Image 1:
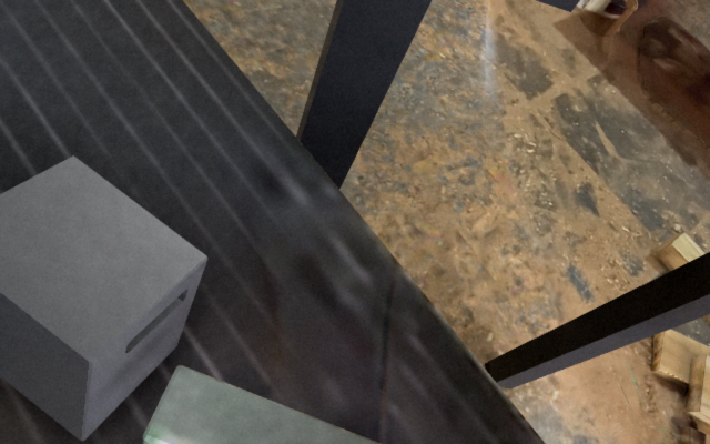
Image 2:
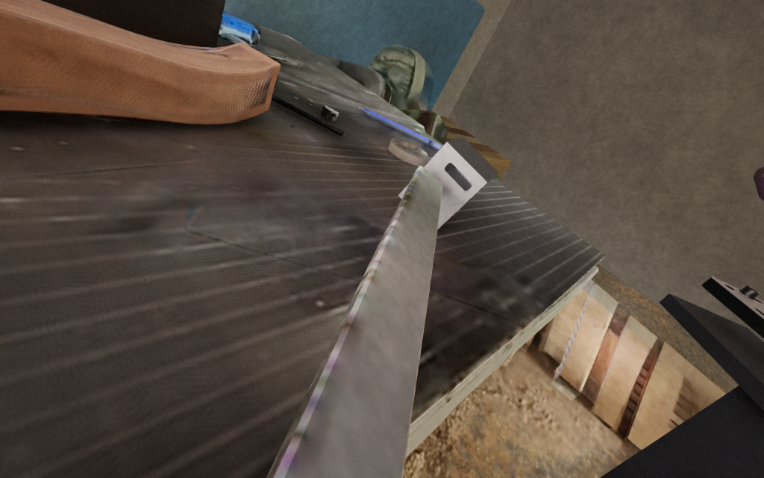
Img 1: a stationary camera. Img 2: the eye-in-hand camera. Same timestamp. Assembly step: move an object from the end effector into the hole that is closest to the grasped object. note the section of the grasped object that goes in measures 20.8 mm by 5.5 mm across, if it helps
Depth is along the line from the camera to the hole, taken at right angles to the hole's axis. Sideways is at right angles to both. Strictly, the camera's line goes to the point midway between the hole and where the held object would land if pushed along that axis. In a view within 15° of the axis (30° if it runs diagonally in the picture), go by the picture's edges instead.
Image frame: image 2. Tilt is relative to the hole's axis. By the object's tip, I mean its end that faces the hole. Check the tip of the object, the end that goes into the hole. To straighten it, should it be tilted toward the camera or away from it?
Toward the camera
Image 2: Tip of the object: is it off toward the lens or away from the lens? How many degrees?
Away from the lens, 10°
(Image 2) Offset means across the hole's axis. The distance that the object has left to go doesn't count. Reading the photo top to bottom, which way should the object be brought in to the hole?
Toward the bottom
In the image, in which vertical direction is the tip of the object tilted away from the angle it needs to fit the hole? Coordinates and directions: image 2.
Up
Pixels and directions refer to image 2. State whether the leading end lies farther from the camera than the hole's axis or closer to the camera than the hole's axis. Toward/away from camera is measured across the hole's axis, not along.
farther
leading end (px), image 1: (158, 400)
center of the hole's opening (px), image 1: (158, 319)
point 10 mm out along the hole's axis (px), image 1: (189, 343)
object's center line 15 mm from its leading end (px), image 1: (214, 422)
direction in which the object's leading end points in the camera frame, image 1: [-0.93, -0.38, -0.04]
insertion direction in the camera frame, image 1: [-0.81, -0.59, 0.06]
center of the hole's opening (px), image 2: (458, 177)
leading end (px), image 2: (429, 177)
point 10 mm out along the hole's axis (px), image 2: (454, 179)
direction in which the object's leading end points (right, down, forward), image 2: [0.18, -0.39, 0.90]
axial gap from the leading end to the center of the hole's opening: 13 mm
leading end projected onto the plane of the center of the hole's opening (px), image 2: (435, 174)
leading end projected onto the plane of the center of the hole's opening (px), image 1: (119, 370)
